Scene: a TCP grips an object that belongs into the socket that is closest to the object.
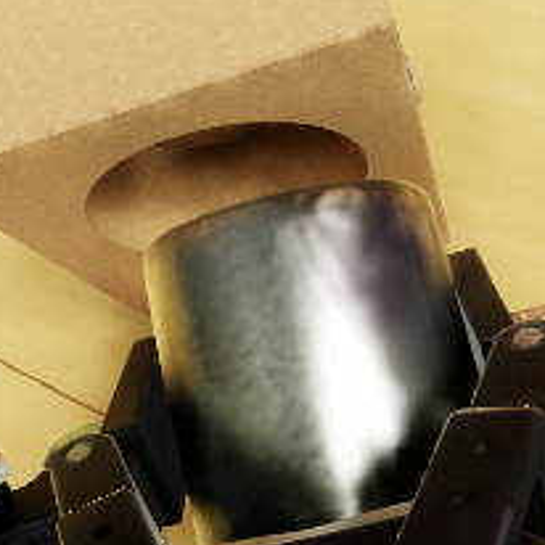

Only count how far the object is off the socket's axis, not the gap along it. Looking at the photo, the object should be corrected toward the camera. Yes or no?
No

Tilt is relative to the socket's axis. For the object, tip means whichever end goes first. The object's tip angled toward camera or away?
toward
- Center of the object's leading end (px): (284, 222)
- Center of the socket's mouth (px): (228, 197)
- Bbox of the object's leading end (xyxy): [144, 174, 422, 260]
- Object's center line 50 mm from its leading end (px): (345, 474)
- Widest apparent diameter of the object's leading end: 286 px
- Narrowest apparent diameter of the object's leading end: 58 px
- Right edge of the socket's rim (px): (370, 167)
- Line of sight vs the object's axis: 79°
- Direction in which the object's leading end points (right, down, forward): [-0.23, -0.92, 0.31]
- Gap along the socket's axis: 10.9 mm
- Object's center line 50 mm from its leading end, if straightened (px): (343, 475)
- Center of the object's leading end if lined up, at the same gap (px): (237, 245)
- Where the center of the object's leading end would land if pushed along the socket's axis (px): (273, 173)
